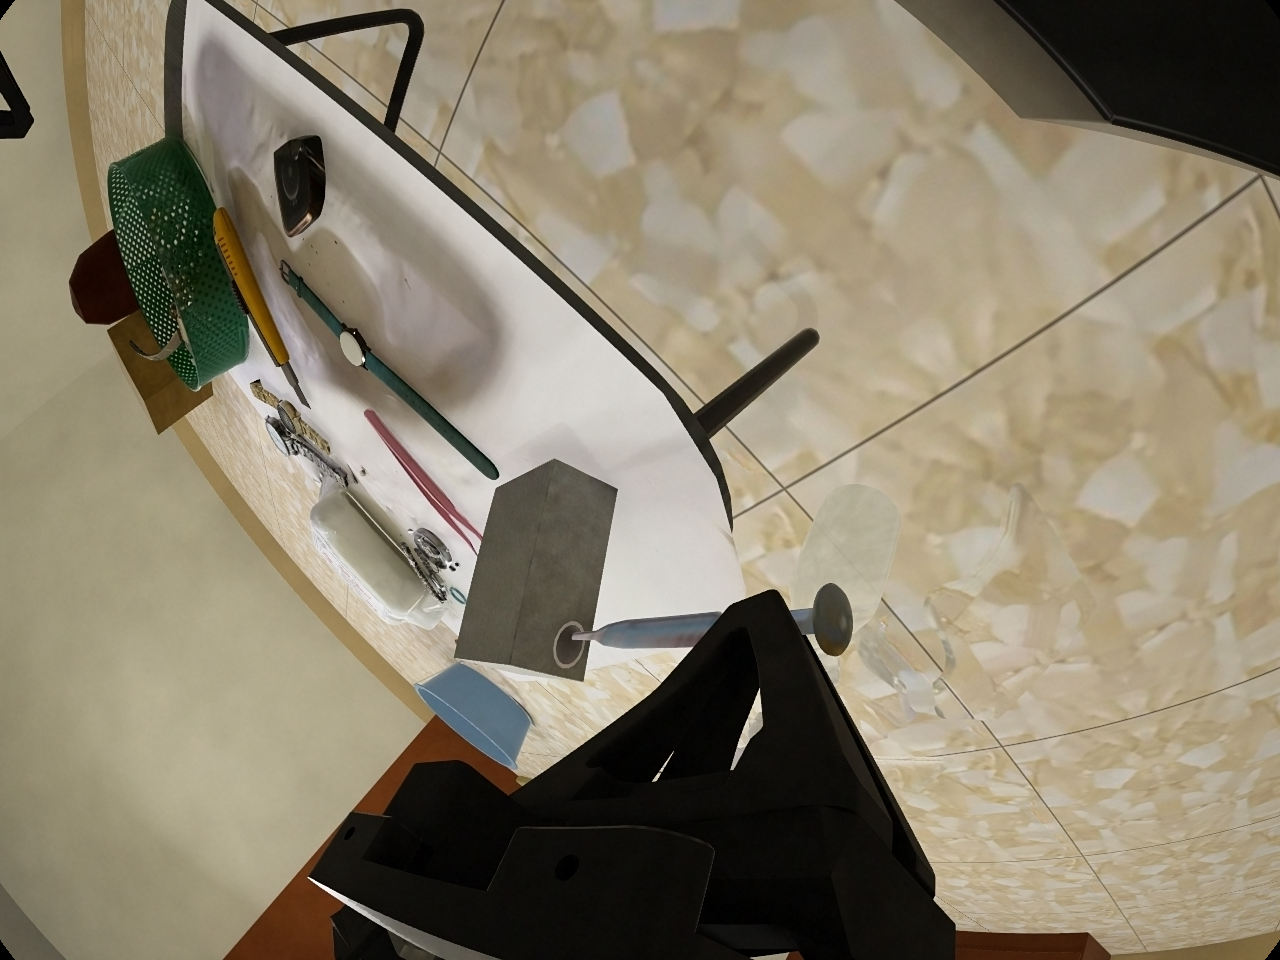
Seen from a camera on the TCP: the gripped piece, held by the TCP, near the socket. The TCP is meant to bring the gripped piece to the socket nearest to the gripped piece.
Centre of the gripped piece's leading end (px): (573, 636)
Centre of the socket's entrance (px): (569, 644)
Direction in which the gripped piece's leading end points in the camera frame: [-0.63, 0.24, 0.74]
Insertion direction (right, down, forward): [-0.65, 0.23, 0.73]
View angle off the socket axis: 33°
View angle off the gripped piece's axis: 32°
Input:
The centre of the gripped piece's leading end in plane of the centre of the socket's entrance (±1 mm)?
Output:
Yes
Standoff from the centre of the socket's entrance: 0 mm
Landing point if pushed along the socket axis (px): (572, 636)
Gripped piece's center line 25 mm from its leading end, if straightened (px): (614, 635)
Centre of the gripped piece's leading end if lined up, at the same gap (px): (569, 644)
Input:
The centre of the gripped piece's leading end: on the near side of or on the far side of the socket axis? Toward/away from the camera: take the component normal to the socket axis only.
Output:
Far side
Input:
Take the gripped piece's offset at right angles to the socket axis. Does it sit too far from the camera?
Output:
Yes.
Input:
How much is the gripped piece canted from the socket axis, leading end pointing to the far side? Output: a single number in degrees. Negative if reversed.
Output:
1
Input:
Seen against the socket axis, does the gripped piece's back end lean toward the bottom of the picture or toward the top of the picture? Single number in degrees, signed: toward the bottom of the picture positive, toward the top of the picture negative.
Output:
0
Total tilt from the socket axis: 1°
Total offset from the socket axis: 4 mm
